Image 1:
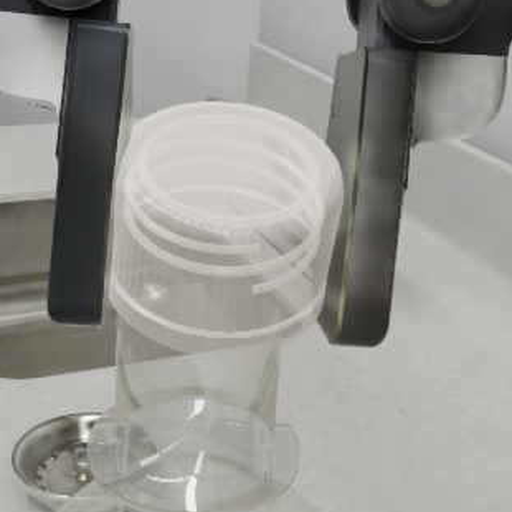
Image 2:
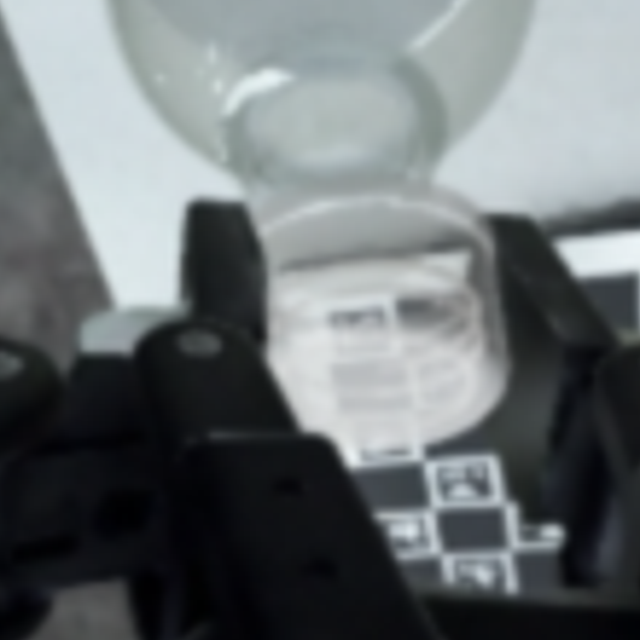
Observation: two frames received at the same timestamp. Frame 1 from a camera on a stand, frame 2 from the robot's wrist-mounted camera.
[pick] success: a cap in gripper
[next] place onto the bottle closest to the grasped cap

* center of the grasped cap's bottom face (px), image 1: [215, 274]
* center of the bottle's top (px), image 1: [194, 433]
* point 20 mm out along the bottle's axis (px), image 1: [199, 310]
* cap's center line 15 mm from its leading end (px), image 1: [226, 188]
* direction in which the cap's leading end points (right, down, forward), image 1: [-0.11, 0.80, 0.59]
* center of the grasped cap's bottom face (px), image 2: [360, 252]
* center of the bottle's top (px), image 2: [332, 143]
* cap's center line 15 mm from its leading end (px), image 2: [369, 360]
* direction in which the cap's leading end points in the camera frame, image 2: [0.03, -0.80, 0.60]
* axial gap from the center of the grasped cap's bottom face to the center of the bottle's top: 25.2 mm
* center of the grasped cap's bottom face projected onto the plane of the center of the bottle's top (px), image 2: [348, 140]
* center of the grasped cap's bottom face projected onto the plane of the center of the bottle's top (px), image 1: [208, 431]

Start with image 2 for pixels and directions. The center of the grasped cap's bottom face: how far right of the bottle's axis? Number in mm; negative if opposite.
2.1

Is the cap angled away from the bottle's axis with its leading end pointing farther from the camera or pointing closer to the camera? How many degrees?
closer, 18°

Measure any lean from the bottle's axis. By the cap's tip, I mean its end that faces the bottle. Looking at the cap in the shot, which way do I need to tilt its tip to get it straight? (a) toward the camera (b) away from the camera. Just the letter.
b

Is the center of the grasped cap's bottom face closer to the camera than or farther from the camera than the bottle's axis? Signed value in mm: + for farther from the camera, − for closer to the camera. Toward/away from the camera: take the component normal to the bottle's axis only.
-0.2

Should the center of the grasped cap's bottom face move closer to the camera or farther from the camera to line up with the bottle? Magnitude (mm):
farther, 0.2 mm

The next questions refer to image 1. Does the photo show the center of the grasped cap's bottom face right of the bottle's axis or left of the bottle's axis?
right

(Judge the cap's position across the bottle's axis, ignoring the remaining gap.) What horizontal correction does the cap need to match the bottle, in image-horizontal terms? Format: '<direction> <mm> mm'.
left 2.0 mm

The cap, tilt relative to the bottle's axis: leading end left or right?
left
